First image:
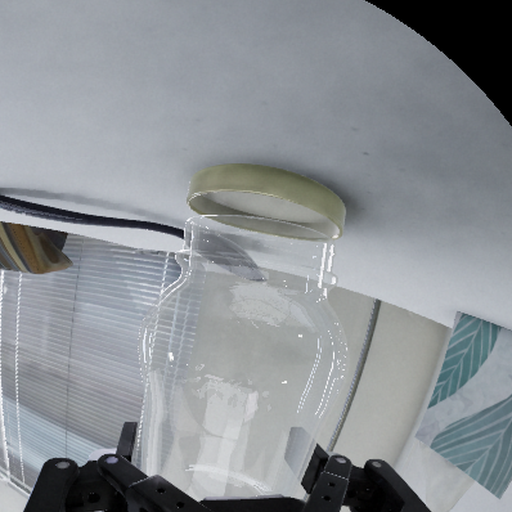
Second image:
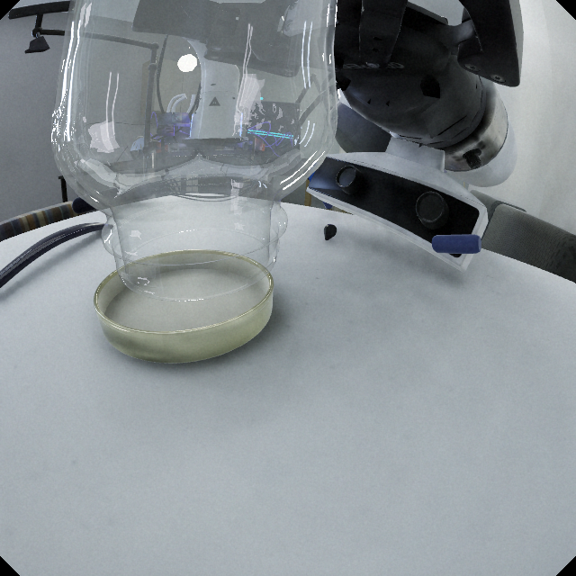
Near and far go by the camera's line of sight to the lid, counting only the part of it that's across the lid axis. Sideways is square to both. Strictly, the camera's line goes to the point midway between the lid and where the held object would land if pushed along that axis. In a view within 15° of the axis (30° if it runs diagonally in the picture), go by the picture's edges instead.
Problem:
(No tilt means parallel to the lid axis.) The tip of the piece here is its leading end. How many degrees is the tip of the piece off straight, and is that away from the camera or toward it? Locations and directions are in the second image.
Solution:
6°, away from the camera
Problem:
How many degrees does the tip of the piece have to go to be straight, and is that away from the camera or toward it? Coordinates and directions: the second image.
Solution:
6°, toward the camera
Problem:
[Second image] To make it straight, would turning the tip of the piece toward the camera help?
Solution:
Yes
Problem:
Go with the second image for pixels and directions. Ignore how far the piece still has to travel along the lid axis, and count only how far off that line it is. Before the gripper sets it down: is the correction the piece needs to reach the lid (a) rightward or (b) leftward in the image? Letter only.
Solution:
b
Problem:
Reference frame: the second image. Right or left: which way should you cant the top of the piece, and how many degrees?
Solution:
Right, 2 degrees
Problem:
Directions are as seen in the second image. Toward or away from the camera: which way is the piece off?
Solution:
Away from the camera
